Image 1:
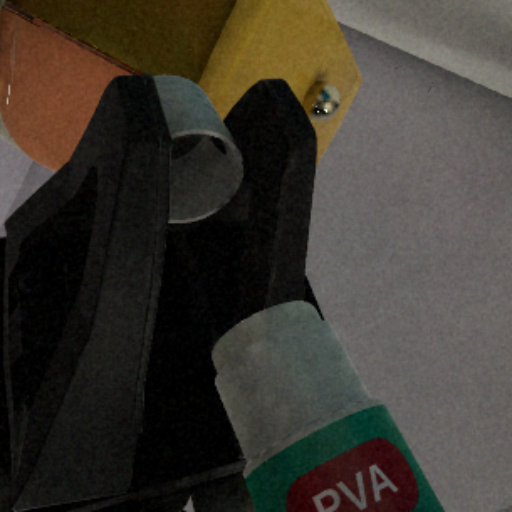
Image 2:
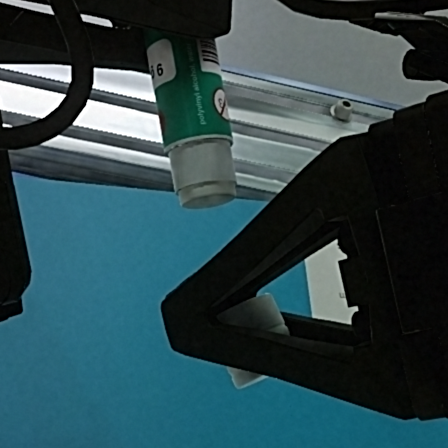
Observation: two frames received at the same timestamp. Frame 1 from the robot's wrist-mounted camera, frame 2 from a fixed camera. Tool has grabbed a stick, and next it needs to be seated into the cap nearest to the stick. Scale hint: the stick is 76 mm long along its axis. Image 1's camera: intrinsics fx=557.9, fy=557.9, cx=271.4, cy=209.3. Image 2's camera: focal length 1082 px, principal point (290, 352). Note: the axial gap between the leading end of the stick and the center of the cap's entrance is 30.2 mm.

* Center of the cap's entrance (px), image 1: (189, 179)
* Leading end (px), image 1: (262, 329)
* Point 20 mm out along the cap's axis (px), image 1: (226, 258)
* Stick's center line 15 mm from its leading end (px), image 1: (312, 434)
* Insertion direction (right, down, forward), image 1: [-0.37, -0.61, 0.70]
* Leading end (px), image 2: (208, 202)
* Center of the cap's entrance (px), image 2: (238, 308)
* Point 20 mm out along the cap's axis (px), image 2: (207, 243)
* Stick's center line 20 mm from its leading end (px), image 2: (196, 132)
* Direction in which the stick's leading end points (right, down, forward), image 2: [0.18, 0.98, -0.07]
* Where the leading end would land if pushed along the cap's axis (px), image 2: (255, 300)
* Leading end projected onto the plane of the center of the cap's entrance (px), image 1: (201, 198)
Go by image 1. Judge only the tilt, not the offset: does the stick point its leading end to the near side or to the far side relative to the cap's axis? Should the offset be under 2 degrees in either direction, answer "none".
Near side
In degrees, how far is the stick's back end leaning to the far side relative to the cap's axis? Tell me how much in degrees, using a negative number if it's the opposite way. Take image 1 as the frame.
+15
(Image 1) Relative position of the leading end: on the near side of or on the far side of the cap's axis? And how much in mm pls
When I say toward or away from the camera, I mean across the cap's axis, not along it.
5.1 mm to the far side
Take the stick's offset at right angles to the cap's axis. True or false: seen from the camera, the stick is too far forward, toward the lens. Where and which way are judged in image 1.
False
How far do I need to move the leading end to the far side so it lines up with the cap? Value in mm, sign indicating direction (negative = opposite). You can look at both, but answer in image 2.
-0.2
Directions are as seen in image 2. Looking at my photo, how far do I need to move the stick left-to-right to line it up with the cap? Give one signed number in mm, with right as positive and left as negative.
-5.1 mm
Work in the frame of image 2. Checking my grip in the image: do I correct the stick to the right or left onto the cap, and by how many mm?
Left, 5.1 mm
